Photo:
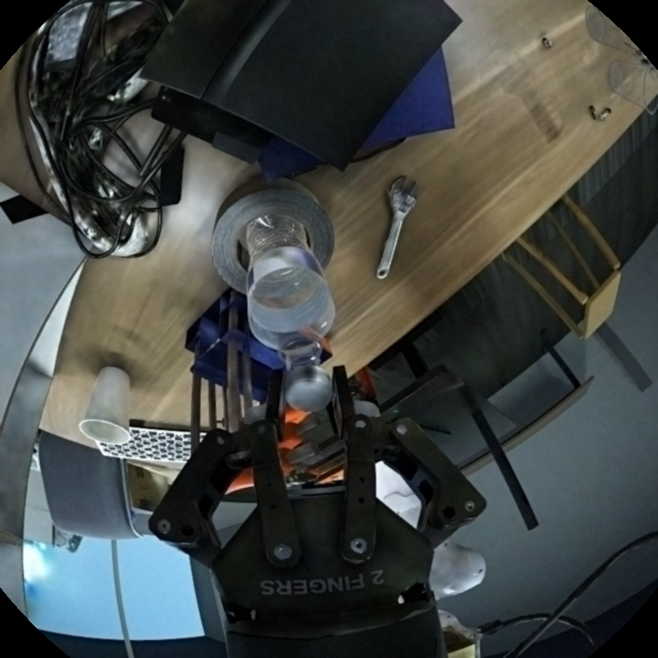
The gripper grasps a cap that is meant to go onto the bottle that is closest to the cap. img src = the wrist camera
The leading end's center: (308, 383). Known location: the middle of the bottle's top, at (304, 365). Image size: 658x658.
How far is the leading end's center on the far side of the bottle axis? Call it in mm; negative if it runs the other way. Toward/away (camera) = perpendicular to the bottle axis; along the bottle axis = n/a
-3.5
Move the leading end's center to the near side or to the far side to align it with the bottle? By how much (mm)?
3.5 mm to the far side
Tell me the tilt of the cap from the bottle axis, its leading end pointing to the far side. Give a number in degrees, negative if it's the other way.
+16
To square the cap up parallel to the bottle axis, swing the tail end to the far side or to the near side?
far side
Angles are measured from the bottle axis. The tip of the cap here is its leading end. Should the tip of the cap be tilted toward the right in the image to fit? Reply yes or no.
no
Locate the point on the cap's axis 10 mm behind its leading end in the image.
(308, 395)
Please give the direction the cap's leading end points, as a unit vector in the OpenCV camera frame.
[-0.09, -0.51, 0.86]
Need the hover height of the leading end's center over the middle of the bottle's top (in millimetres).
15.5
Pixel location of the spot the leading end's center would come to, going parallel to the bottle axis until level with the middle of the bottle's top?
(303, 362)
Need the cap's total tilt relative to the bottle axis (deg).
18
